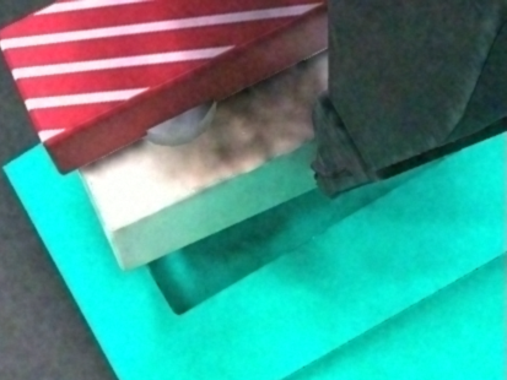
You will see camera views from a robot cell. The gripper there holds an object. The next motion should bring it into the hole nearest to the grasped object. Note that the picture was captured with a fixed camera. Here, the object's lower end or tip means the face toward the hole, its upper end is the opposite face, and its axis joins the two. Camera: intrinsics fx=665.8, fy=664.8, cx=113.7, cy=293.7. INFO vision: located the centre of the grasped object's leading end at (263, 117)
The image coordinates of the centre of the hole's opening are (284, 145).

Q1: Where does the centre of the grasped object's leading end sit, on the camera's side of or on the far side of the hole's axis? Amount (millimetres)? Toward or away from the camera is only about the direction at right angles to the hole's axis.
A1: far side, 0.9 mm
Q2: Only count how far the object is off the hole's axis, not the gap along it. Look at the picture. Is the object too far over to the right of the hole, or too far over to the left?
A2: left
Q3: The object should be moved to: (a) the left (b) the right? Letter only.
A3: b
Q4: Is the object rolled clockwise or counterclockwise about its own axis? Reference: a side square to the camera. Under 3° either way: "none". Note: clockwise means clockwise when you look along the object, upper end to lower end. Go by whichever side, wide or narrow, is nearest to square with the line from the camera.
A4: counterclockwise
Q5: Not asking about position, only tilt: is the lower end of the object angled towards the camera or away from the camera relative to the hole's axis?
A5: towards
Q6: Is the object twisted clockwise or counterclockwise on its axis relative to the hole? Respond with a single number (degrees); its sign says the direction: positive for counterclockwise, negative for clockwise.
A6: -6
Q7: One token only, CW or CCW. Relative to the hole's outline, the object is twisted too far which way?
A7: CW
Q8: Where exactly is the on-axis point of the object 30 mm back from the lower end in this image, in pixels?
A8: (266, 7)
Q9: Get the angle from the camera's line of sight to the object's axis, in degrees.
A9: 31°
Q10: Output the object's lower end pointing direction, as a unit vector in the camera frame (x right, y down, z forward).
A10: [0.20, 0.28, 0.94]
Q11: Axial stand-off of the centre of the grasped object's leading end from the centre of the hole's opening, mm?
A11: 12.0 mm
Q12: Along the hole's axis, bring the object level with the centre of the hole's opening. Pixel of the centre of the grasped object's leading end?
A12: (263, 141)
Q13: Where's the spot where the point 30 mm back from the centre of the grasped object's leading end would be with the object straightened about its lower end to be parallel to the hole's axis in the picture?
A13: (264, 30)
